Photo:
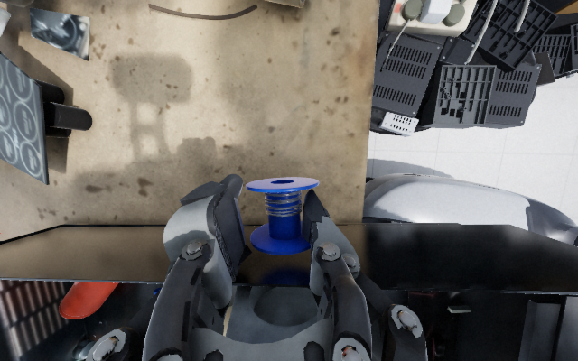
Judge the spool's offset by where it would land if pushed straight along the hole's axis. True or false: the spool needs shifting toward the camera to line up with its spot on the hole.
True
